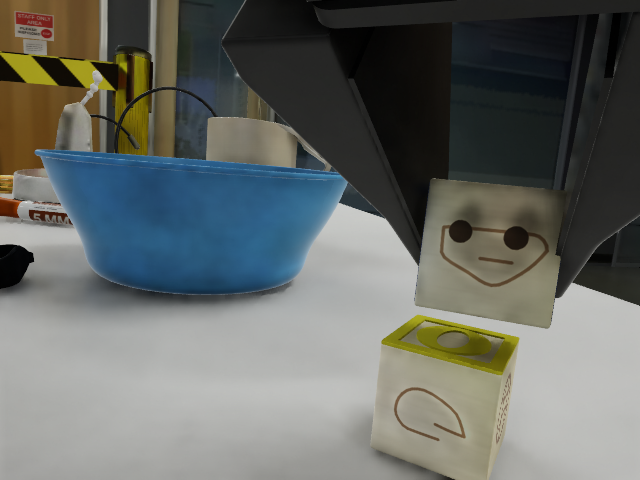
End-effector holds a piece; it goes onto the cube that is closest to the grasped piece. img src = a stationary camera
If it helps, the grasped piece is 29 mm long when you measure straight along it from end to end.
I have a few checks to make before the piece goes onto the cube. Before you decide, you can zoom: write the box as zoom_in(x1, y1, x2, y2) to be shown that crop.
zoom_in(310, 150, 640, 480)
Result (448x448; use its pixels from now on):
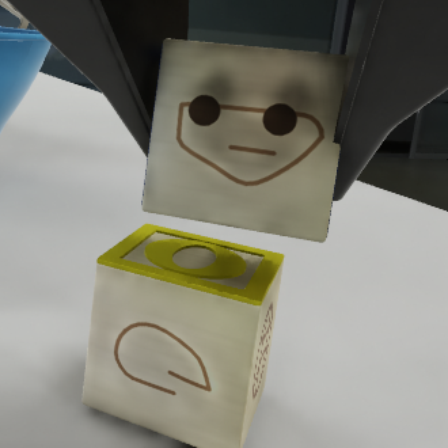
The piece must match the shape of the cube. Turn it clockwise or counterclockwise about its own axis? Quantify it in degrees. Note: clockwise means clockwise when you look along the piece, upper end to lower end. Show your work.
Across its lower end, its midline runs from (151, 197) to (317, 225)
Matched to the cube, that would run from (154, 196) to (317, 228)
So it's rolled about 10° counterclockwise
Answer: Clockwise, 10°
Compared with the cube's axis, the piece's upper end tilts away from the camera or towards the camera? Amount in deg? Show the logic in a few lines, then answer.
If it were straight, the piece would be seen about 76° from end-on
It's seen about 80° from end-on
Its upper end leans 80 - 76 = 4° away from the camera, so its lower end points towards the camera
Answer: Away, 4°
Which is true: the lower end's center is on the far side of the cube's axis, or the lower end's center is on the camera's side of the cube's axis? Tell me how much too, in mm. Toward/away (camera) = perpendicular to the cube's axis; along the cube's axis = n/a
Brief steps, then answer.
Lower end at (231, 211), cube at (194, 256)
Gap along the axis ≈ 10.9 mm
Pushed straight on, it lands at (223, 268)
Its miss has a component of 6.7 px towards the camera
Scale that way ≈ 1.7 px/mm
Offset = 6.7 / 1.7 = 3.9 mm
Answer: Camera's side, 3.9 mm
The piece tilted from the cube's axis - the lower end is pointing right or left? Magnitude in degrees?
0°
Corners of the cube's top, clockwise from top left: (95, 258), (145, 222), (286, 254), (261, 302)
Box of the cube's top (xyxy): [95, 222, 286, 302]
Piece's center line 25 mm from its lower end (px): (250, 74)
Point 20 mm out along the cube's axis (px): (208, 154)
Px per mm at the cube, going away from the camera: 1.6
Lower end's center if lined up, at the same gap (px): (201, 201)
